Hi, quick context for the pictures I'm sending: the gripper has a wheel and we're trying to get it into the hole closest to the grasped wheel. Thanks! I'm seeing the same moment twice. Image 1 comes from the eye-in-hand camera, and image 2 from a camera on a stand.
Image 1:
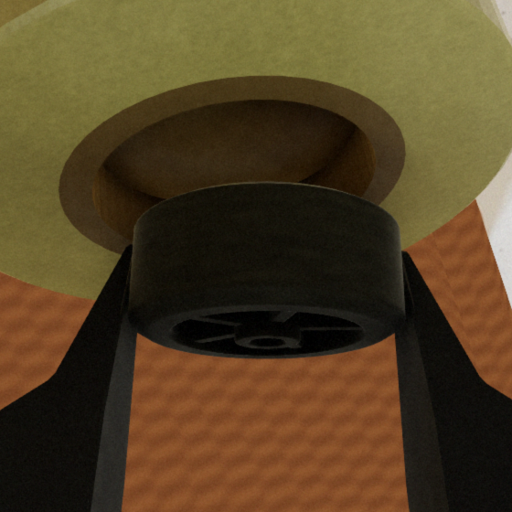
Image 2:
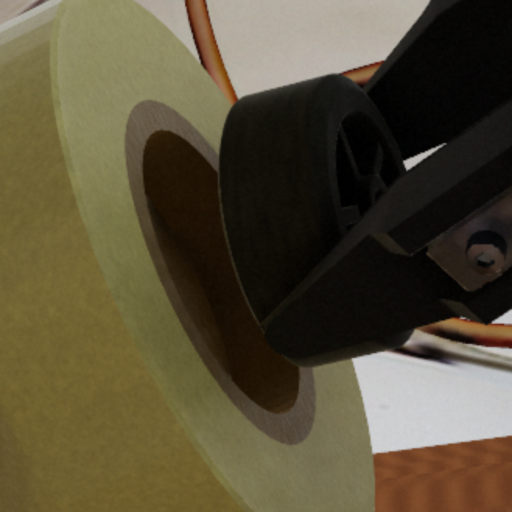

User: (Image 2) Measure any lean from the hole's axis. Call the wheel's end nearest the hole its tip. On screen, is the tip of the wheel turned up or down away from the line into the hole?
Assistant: up
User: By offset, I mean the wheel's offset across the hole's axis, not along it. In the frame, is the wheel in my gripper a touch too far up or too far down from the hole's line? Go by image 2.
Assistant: up
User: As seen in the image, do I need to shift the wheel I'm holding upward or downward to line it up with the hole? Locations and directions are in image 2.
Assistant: downward
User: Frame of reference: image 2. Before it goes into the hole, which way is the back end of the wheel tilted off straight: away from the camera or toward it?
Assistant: The back end is tilted 4° toward the camera.
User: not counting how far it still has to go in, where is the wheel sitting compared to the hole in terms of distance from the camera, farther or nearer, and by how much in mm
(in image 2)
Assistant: farther, 3.1 mm
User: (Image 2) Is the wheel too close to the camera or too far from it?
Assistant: Too far
